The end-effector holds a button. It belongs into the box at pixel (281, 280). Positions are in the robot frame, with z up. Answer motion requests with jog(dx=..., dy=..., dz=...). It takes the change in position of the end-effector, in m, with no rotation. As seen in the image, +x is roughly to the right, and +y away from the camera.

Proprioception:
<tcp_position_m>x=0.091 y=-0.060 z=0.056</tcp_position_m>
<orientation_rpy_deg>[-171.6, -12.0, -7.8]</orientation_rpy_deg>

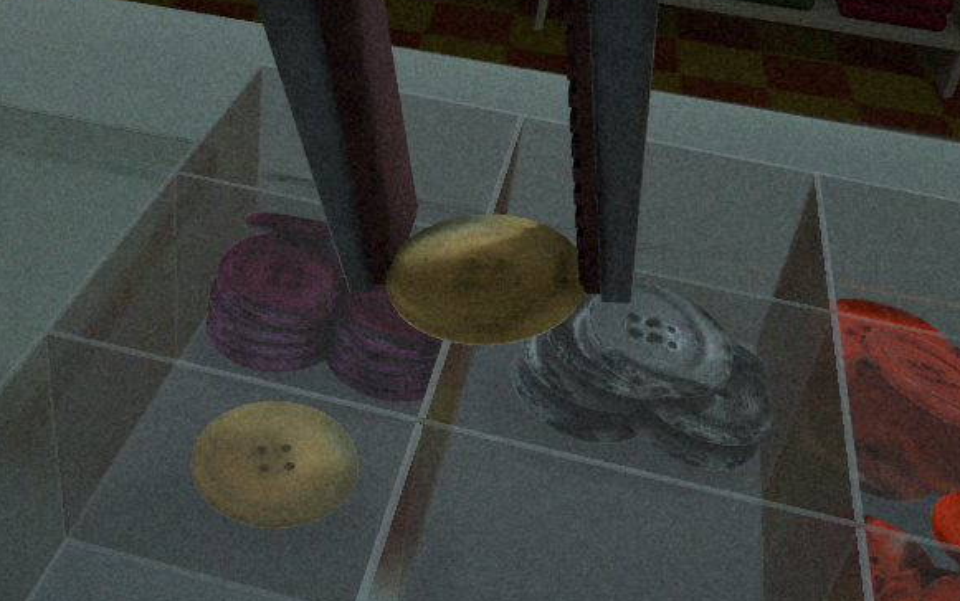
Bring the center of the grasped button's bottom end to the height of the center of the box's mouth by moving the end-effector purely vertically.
jog(dx=0.000, dy=0.000, dz=-0.008)

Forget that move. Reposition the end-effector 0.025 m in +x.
jog(dx=0.025, dy=0.000, dz=0.000)
